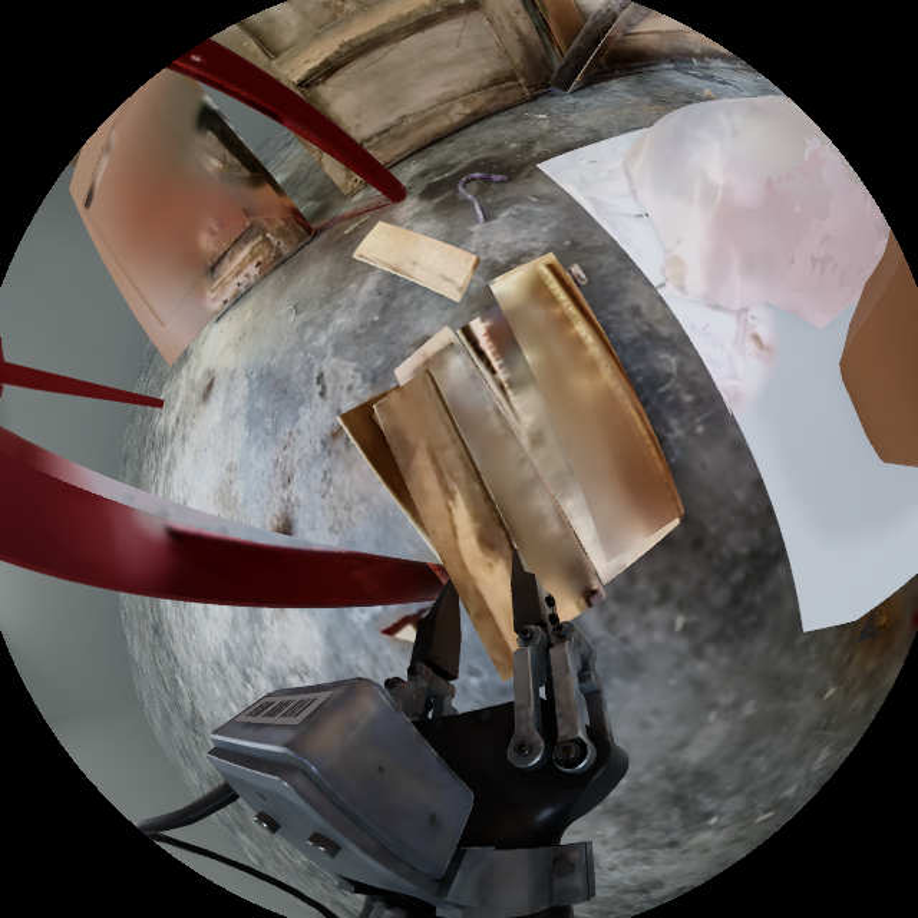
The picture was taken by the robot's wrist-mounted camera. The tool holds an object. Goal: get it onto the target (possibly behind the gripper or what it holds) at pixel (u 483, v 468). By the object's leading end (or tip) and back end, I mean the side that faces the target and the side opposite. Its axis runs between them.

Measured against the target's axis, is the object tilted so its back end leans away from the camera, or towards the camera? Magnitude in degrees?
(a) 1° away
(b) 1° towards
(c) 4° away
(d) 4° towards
d

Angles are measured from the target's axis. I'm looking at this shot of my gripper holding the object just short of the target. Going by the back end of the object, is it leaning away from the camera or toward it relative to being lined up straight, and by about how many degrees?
Toward the camera, 4°

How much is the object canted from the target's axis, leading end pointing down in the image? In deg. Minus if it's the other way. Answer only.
-1
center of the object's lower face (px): (467, 520)
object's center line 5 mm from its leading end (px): (464, 521)
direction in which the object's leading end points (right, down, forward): [0.38, 0.12, 0.92]
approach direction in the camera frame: [0.44, 0.15, 0.89]
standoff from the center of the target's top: 0.010 m
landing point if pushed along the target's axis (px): (474, 520)
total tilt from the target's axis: 4°
